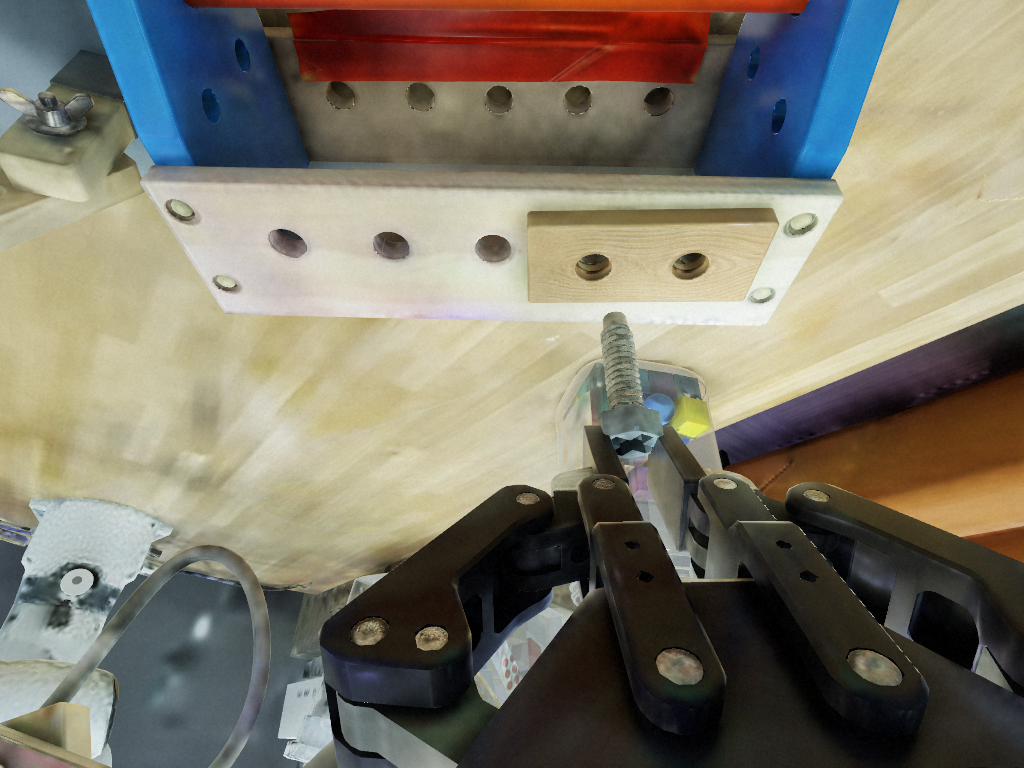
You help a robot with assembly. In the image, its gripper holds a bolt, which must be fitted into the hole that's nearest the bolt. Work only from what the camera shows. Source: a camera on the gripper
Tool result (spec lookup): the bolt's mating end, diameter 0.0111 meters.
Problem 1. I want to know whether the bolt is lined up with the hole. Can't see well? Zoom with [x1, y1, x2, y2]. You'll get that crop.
[480, 220, 680, 420]
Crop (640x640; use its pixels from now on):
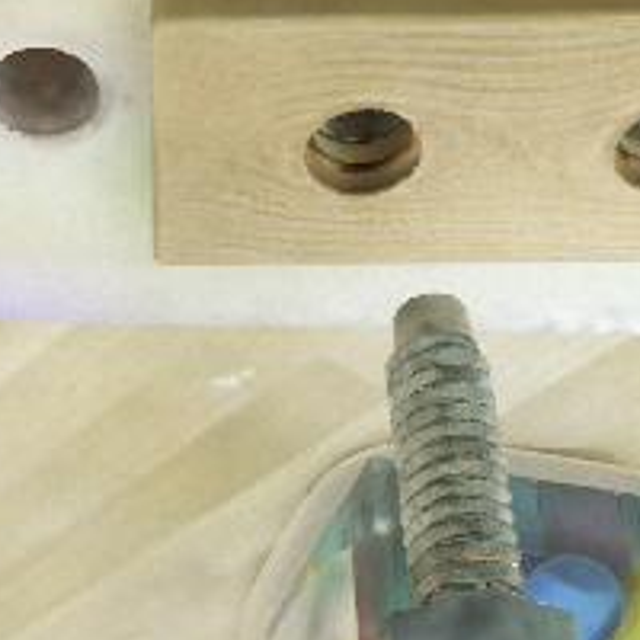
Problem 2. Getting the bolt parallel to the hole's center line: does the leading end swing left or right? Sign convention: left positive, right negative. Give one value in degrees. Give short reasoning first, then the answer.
Leading end at [429, 314]
30 mm back along its center line: [459, 538]
If it were straight, that would be at [454, 536]
The difference has a component of 4.8 px right
At about 9.95 px/mm, that's 4.8 / 9.95 = 0.5 mm
Its back end leans asin(0.5 / 30) = 1° that way, so its leading end points left
Final answer: -1
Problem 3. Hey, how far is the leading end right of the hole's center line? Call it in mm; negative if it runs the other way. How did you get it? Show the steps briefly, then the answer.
Leading end at [429, 314], hole at [363, 154]
Gap along the axis ≈ 23.3 mm
Pushed straight in, it lands at [413, 166]
Its miss has a component of 48.8 px right
Scale that way ≈ 8.52 px/mm
Offset = 48.8 / 8.52 = 5.7 mm
Final answer: 5.7
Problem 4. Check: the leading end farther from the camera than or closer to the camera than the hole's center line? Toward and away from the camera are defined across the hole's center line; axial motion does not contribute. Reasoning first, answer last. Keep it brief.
Leading end at [429, 314], hole at [363, 154]
Gap along the axis ≈ 23.3 mm
Pushed straight in, it lands at [413, 166]
Its miss has a component of 19.1 px farther from the camera
Scale that way ≈ 6.09 px/mm
Offset = 19.1 / 6.09 = 3.1 mm
Final answer: farther
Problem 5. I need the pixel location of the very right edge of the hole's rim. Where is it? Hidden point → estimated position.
[421, 146]
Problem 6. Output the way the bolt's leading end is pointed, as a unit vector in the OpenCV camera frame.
[0.00, -0.84, 0.55]
